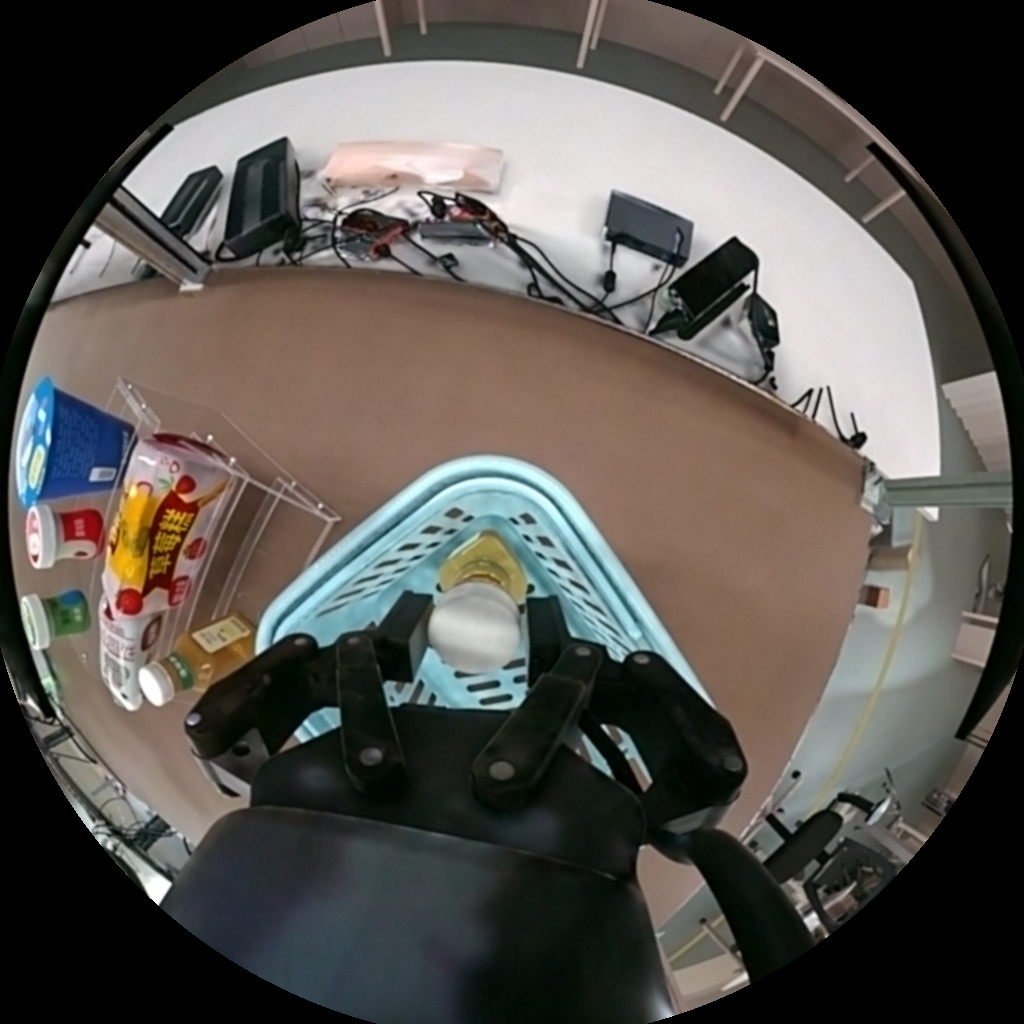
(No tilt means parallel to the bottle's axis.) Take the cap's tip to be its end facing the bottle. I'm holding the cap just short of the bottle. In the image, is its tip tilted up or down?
Up
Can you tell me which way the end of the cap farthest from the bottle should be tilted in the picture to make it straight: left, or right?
Right
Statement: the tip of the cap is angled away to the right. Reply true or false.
true
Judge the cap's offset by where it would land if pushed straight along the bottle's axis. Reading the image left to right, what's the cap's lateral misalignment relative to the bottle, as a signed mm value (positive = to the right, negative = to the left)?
+0.9 mm
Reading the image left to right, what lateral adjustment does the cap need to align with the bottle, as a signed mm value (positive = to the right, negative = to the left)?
-0.9 mm
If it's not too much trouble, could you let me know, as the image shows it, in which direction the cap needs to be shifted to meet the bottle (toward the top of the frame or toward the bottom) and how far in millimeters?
Toward the bottom of the frame, 5.5 mm
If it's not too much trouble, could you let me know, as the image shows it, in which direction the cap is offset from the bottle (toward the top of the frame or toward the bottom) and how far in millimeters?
Toward the top of the frame, 5.5 mm
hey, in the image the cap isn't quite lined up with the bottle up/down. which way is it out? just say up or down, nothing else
up
